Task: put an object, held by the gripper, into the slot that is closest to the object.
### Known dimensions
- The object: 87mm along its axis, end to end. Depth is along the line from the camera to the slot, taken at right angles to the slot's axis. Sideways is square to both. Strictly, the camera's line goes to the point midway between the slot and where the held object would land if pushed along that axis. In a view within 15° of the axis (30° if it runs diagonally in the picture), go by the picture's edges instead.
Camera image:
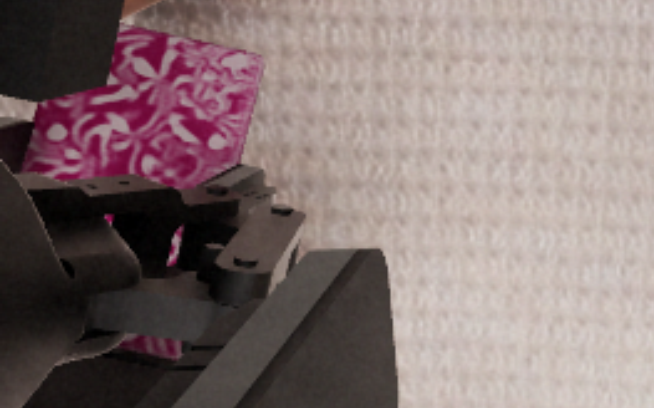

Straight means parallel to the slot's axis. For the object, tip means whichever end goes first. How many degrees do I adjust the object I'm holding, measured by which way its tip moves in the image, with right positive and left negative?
5.5°
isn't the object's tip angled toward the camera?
yes
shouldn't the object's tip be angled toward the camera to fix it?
no
